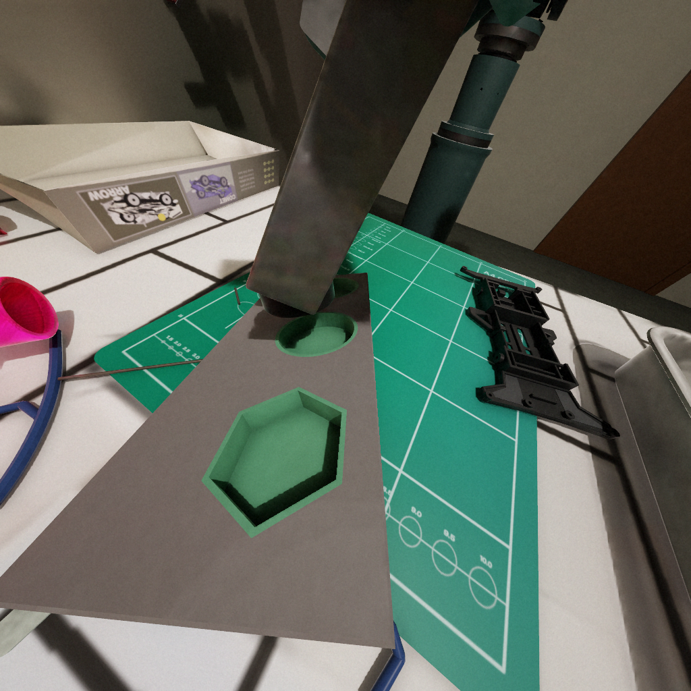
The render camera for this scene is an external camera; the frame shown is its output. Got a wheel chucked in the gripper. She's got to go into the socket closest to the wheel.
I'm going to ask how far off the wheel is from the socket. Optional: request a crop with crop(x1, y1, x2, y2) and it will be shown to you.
crop(240, 240, 390, 390)
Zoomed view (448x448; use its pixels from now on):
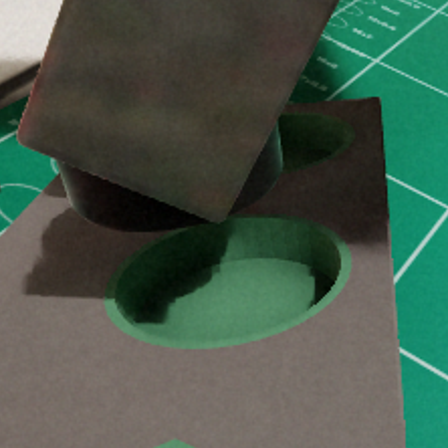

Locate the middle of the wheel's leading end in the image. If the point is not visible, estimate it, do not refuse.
(180, 185)

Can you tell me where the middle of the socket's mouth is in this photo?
(228, 270)

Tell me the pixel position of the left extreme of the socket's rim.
(114, 295)

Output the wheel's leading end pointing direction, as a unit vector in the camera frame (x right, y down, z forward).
[0.10, 0.82, 0.57]

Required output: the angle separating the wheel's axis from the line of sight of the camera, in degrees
69

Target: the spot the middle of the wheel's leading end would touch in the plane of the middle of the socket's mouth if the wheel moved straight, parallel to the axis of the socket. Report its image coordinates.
(202, 275)

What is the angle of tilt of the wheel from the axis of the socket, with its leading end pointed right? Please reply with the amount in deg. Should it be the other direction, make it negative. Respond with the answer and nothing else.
0

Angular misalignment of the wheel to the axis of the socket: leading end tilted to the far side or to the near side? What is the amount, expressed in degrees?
1° to the near side

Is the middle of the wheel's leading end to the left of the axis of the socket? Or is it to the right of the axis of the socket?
left

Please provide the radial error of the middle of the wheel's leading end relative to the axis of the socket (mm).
3
